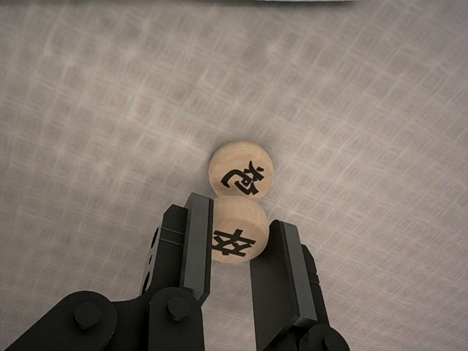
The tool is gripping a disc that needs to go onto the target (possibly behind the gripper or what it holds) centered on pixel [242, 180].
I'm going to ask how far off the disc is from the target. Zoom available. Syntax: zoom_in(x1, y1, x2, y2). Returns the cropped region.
zoom_in(150, 110, 320, 280)
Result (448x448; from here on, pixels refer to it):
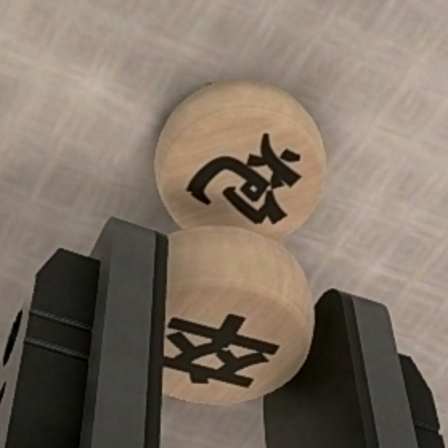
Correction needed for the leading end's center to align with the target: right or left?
Right
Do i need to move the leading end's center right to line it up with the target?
Yes
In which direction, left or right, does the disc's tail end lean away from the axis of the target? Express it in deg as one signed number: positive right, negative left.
-6
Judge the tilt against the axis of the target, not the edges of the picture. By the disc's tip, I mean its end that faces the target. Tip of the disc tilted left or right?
Right
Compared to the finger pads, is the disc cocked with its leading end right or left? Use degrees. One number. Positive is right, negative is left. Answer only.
0
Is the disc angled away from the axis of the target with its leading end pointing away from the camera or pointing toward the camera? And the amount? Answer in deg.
8° toward
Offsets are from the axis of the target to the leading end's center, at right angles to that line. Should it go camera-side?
Yes.
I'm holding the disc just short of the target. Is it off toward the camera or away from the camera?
It's off away from the camera.
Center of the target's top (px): x=243, y=185
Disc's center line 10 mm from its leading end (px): x=215, y=345
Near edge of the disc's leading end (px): x=203, y=219
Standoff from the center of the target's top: 16.0 mm
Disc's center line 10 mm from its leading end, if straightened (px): x=222, y=335
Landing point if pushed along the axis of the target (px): x=207, y=215
